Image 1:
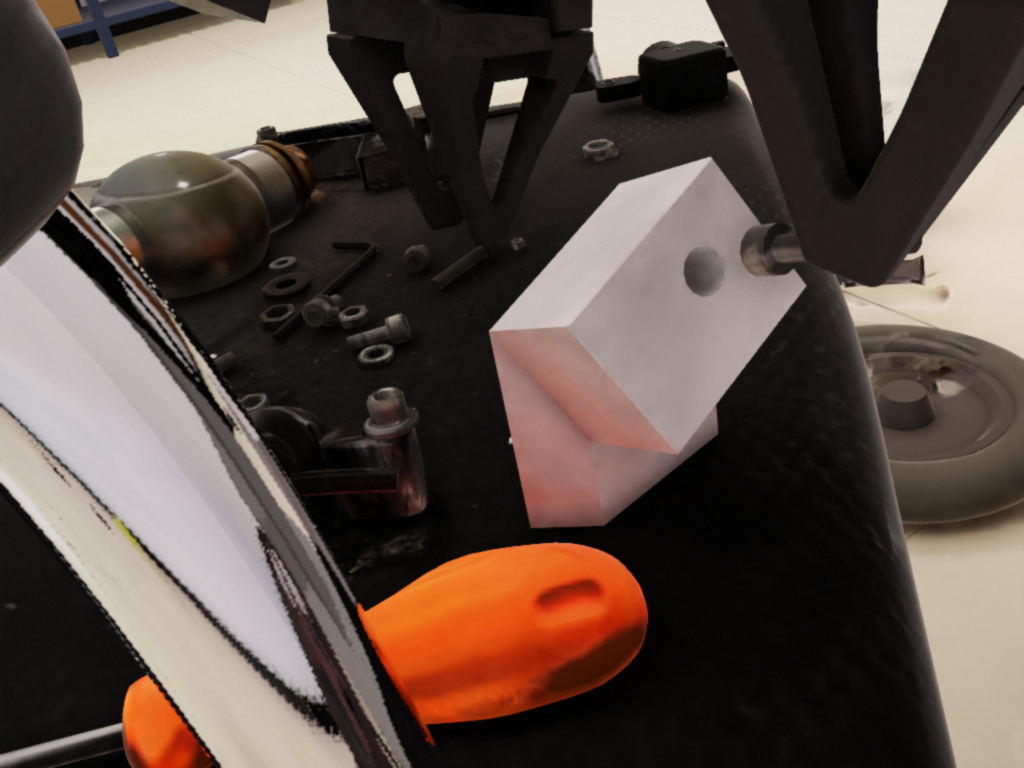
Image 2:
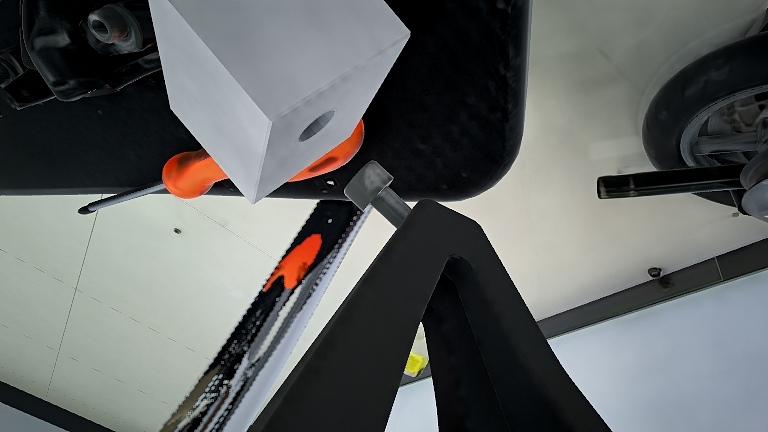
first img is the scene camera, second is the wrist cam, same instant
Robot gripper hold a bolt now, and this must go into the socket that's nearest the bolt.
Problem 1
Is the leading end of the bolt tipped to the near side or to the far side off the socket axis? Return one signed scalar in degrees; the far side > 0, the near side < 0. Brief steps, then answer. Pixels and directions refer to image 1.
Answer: Leading end at (756, 251)
10 mm back along its center line: (798, 247)
If it were straight, that would be at (793, 245)
The difference has a component of 4.9 px to the far side
At about 4.22 px/mm, that's 4.9 / 4.22 = 1.2 mm
Its back end leans asin(1.2 / 10) = 7° that way, so its leading end points to the near side
Answer: -7

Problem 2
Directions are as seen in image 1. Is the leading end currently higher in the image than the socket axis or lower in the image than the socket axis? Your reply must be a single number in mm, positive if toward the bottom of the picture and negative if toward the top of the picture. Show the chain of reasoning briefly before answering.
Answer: Leading end at (756, 251), socket at (704, 271)
Gap along the axis ≈ 14.4 mm
Pushed straight in, it lands at (707, 258)
Its miss has a component of 12.5 px toward the top of the picture
Scale that way ≈ 4.99 px/mm
Offset = 12.5 / 4.99 = 2.5 mm
Answer: -2.5

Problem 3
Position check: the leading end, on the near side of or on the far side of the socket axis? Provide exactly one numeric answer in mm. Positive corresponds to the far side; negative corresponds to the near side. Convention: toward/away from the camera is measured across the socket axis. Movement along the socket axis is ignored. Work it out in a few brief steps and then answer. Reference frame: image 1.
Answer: Image 1: leading end at (756, 251), socket at (704, 271)
Image 2: leading end at (357, 175), socket at (316, 126)
Let g be the gap along the axis, d the offset away from image 1's camera, and s the offset downward in image 1
s ≈ -2.5 mm
In image 1 it looks 9.9 mm out along the axis: 0.62 g + 0.78 d + 0.01 s = 9.9
In image 2 it looks 13.4 mm out along the axis: 0.97 g - 0.11 d + 0.21 s = 13.4
Solving: g = 14.5 mm, d = 1.2 mm
Answer: 1.2
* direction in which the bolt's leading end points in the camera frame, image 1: [-0.56, -0.05, 0.83]
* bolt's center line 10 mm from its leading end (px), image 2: (392, 207)
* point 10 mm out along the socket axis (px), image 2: (346, 161)
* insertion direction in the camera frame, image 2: [-0.65, -0.76, 0.00]
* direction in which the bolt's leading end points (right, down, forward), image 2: [-0.73, -0.68, 0.01]
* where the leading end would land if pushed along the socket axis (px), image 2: (314, 124)
